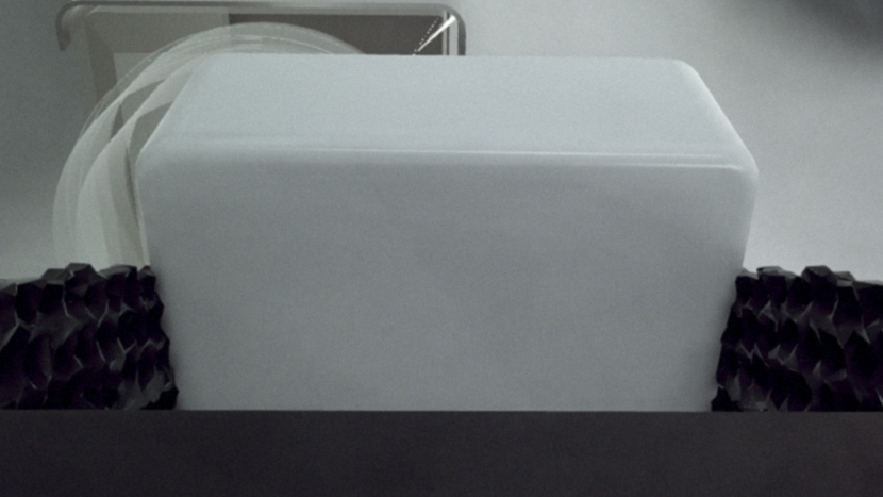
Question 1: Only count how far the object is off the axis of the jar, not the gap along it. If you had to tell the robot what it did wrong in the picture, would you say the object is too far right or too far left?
I'd say it's too far right.
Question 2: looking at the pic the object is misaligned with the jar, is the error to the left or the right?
to the right
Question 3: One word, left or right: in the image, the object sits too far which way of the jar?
right
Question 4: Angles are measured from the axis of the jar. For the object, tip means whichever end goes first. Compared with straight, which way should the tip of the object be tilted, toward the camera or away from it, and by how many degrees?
Away from the camera, 3.6°
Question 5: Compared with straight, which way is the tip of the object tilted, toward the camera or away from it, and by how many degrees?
Toward the camera, 3.6°
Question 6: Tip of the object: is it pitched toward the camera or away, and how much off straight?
Toward, 3.6°
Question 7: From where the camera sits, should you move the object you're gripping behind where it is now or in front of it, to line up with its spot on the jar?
Behind
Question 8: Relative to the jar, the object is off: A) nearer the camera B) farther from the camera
A
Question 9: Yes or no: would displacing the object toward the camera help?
No
